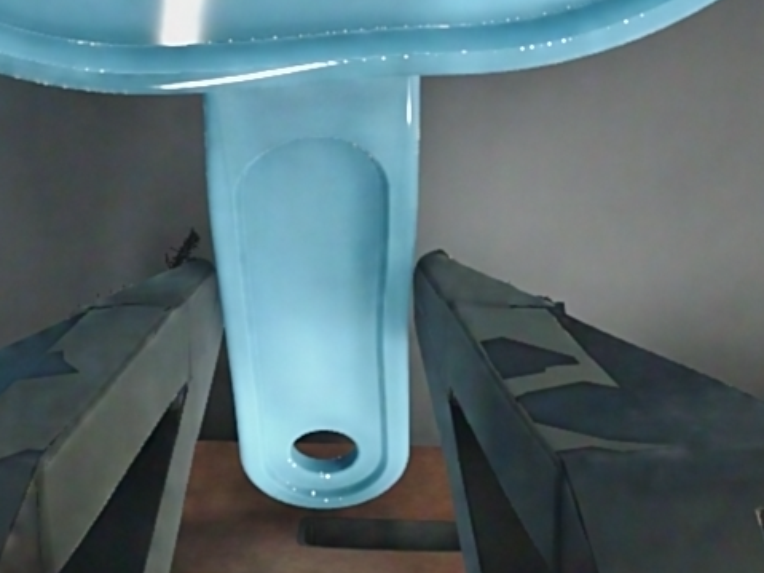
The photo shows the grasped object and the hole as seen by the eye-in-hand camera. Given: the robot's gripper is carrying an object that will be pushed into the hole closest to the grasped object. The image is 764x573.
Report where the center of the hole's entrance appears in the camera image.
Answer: [387, 534]
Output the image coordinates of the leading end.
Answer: [324, 494]
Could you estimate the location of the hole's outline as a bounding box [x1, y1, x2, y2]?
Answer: [302, 517, 472, 552]
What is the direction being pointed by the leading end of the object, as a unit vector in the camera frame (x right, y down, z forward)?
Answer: [0.02, 0.72, 0.70]
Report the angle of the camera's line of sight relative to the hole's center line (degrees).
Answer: 53.2°
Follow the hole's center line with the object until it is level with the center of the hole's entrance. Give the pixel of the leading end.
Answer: [324, 523]
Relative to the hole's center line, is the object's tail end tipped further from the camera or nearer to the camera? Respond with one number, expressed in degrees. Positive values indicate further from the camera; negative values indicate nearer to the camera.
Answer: -19.8
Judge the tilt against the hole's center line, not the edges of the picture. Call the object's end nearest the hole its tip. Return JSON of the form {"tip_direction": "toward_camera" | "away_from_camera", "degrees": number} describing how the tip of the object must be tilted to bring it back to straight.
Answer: {"tip_direction": "toward_camera", "degrees": 19.8}
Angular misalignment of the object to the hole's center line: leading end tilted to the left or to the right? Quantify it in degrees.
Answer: left, 1.1°
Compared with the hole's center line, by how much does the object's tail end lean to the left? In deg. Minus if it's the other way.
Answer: -1.1
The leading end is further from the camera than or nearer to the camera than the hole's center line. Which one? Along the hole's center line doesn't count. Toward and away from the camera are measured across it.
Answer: further
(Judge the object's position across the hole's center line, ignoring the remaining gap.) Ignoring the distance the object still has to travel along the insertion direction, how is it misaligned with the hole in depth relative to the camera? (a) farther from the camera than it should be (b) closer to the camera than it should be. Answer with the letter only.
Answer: a
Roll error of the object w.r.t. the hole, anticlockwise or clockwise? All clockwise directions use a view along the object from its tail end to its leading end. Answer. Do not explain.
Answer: anticlockwise
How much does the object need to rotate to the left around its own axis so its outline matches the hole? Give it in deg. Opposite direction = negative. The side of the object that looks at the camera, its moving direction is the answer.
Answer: 3.9
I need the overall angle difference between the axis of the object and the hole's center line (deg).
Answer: 19.8°
